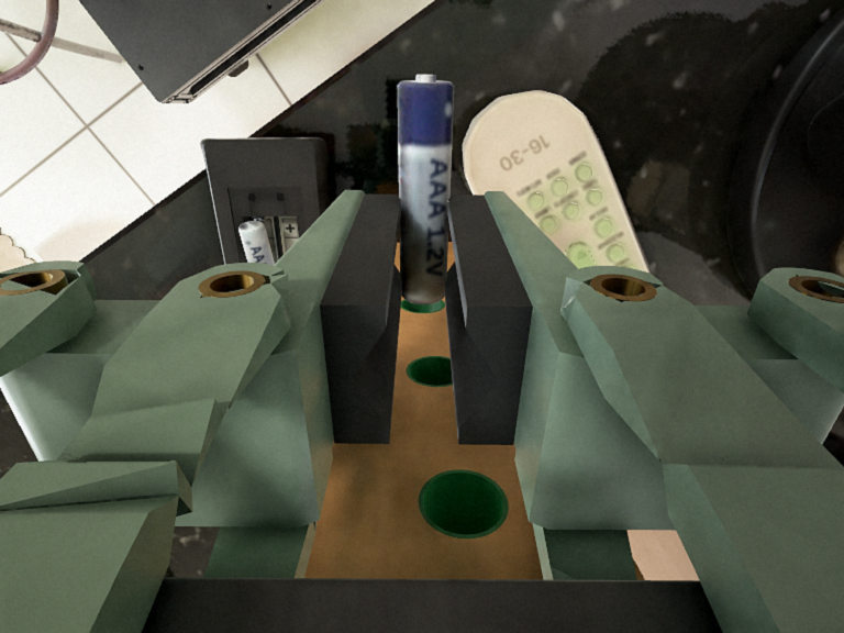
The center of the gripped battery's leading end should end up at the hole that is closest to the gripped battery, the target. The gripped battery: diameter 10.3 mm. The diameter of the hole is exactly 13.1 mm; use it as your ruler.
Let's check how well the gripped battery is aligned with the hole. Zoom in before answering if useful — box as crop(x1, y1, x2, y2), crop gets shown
crop(290, 120, 610, 440)
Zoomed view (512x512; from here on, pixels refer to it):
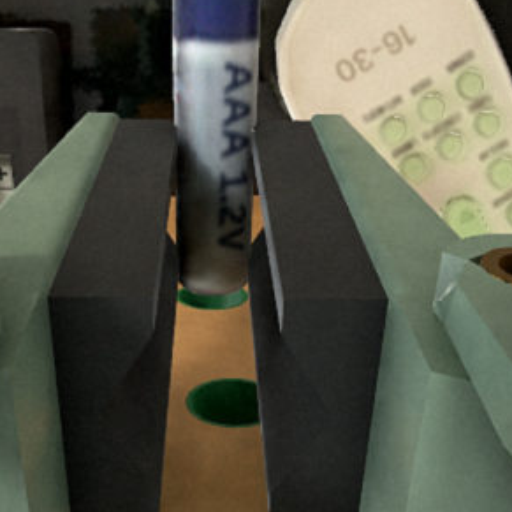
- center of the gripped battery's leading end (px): (213, 282)
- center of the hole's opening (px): (233, 401)
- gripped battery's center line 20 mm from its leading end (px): (215, 142)
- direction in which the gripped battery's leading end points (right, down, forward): [-0.01, 0.87, 0.49]
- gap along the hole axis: 19.1 mm
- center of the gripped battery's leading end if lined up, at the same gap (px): (236, 283)
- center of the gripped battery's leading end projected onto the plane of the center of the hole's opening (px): (212, 399)
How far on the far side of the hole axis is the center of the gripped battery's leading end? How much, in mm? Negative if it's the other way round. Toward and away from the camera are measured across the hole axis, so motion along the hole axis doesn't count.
0.4
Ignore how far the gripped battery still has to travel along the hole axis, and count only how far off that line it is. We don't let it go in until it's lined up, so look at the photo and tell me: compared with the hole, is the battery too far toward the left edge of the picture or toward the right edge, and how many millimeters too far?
Toward the left edge, 3.3 mm
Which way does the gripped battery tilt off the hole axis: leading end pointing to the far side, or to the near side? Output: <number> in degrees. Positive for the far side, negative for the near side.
5
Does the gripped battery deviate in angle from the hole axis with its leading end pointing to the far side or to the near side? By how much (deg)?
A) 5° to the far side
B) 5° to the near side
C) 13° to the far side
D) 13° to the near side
A
